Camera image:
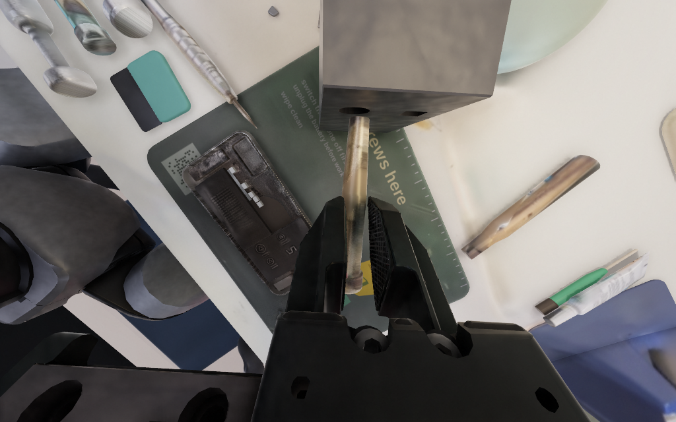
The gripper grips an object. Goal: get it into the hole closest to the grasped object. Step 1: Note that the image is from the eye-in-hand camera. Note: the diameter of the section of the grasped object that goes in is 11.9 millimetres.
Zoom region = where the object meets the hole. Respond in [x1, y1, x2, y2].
[300, 70, 420, 190]
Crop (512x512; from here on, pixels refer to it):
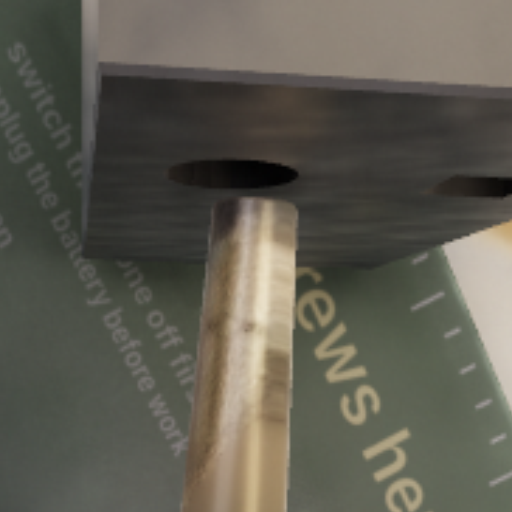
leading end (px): [255, 204]
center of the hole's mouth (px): [230, 175]
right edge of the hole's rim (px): [298, 175]
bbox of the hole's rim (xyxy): [163, 159, 297, 189]
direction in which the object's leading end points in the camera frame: [0.05, -0.97, -0.24]
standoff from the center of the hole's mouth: 2.6 mm
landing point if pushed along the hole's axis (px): [256, 178]
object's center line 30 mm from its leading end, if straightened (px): [241, 483]

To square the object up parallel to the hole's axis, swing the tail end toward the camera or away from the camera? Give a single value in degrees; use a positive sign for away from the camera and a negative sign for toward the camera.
1

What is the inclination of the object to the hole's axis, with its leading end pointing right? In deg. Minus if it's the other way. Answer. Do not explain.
1
